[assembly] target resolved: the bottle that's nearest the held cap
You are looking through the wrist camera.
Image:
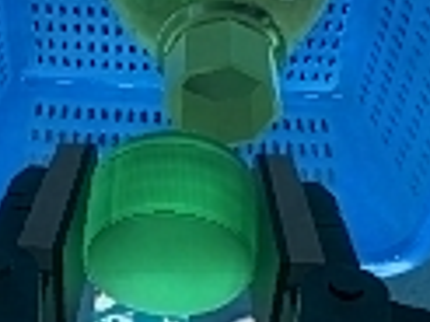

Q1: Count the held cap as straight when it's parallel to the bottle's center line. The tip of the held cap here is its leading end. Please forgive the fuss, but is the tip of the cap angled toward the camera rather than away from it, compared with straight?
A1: No
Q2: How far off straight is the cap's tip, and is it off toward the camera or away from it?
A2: 4°, away from the camera
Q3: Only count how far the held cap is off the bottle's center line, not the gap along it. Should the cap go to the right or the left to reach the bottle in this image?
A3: The right
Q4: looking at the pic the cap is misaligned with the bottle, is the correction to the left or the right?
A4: to the right
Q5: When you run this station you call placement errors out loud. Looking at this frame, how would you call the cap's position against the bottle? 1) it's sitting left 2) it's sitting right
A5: 1
